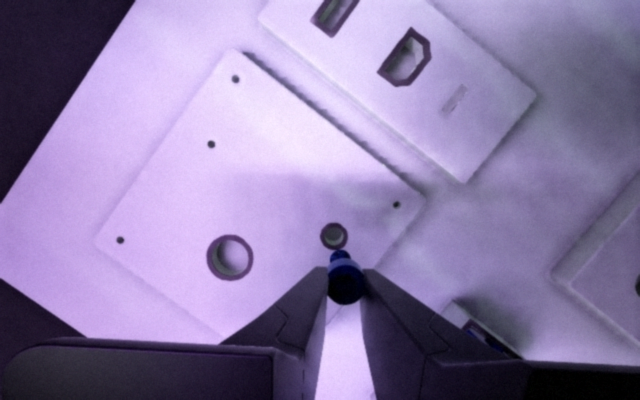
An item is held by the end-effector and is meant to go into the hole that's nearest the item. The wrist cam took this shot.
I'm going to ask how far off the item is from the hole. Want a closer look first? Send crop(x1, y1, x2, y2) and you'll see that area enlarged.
crop(290, 210, 390, 310)
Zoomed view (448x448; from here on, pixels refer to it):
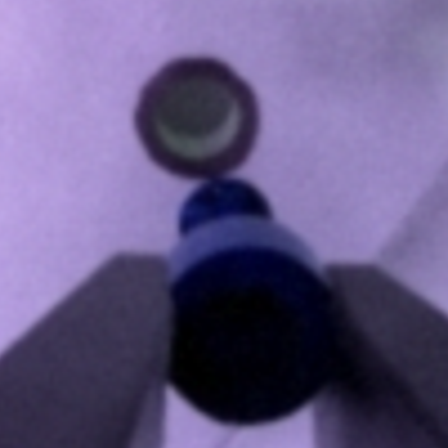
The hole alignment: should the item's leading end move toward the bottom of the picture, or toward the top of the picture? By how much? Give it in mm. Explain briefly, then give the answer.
Leading end at (225, 221), hole at (197, 119)
Gap along the axis ≈ 20.3 mm
Pushed straight in, it lands at (212, 161)
Its miss has a component of 42.8 px toward the bottom of the picture
Scale that way ≈ 9.55 px/mm
Offset = 42.8 / 9.55 = 4.5 mm
=> up, 4.5 mm
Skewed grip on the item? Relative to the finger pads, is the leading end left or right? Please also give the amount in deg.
0°
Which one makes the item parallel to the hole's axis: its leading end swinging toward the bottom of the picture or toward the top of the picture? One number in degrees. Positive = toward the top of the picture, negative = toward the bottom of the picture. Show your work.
Leading end at (225, 221)
20 mm back along its center line: (240, 297)
If it were straight, that would be at (242, 301)
The difference has a component of 3.4 px toward the top of the picture
At about 12.97 px/mm, that's 3.4 / 12.97 = 0.3 mm
Its back end leans asin(0.3 / 20) = 1° that way, so its leading end points toward the bottom of the picture
=> 1
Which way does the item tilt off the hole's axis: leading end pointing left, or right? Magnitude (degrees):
0°
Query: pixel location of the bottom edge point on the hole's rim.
(197, 161)
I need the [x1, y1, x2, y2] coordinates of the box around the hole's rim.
[154, 77, 240, 161]
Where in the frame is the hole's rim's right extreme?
(240, 119)
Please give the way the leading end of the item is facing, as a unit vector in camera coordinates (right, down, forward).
[0.01, -0.10, 0.99]
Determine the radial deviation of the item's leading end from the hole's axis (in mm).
4.8 mm
